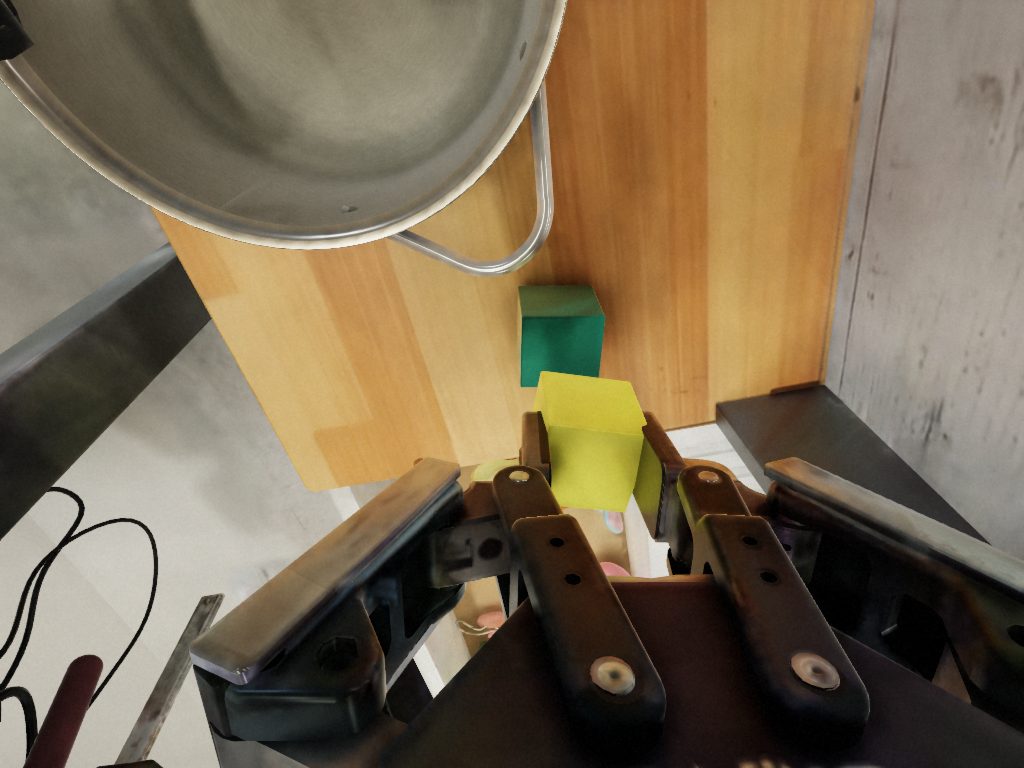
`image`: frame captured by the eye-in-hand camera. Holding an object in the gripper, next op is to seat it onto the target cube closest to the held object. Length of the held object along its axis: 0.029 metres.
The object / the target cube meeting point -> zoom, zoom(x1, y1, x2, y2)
zoom(430, 270, 680, 520)
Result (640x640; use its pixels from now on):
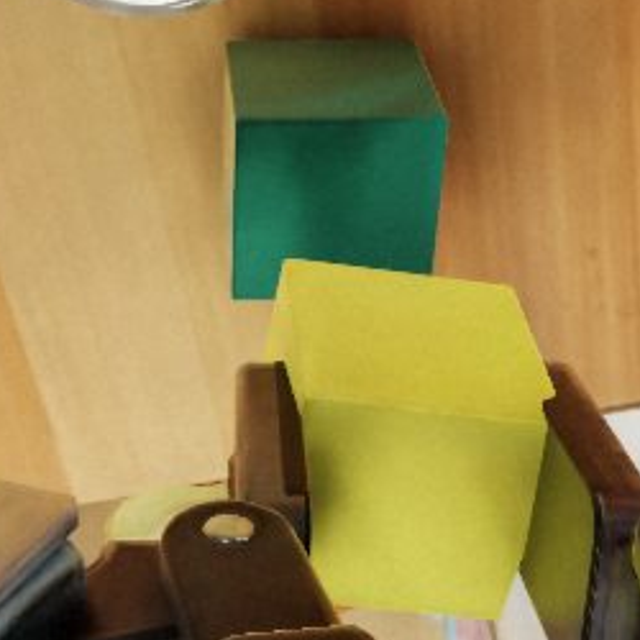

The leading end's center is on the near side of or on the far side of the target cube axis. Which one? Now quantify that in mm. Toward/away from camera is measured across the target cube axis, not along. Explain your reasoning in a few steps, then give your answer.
Leading end at (373, 365), target cube at (336, 214)
Gap along the axis ≈ 26.7 mm
Pushed straight on, it lands at (348, 258)
Its miss has a component of 45.6 px to the far side
Scale that way ≈ 6.02 px/mm
Offset = 45.6 / 6.02 = 7.6 mm
=> Far side, 7.6 mm

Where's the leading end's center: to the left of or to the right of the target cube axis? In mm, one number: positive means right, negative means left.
0.1

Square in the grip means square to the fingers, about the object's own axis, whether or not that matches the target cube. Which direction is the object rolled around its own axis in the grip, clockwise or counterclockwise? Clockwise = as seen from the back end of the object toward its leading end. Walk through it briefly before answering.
Across its leading end, its midline runs from (262, 352) to (483, 378)
Square in the fingers, that would run from (260, 365) to (486, 365)
So it's rolled about 8° clockwise
=> Clockwise

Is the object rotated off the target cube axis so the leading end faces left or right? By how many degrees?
0°

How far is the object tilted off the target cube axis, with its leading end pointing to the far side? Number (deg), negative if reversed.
1

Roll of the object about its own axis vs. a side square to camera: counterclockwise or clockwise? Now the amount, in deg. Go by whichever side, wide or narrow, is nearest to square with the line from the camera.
Clockwise, 23°

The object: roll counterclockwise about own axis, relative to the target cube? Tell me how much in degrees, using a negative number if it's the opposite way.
-9

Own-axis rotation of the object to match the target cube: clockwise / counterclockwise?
Counterclockwise
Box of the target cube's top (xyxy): [230, 117, 451, 303]
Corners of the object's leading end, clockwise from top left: (283, 255), (513, 284), (455, 465), (243, 441)
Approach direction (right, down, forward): [-0.04, -0.53, 0.85]
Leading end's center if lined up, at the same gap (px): (362, 318)
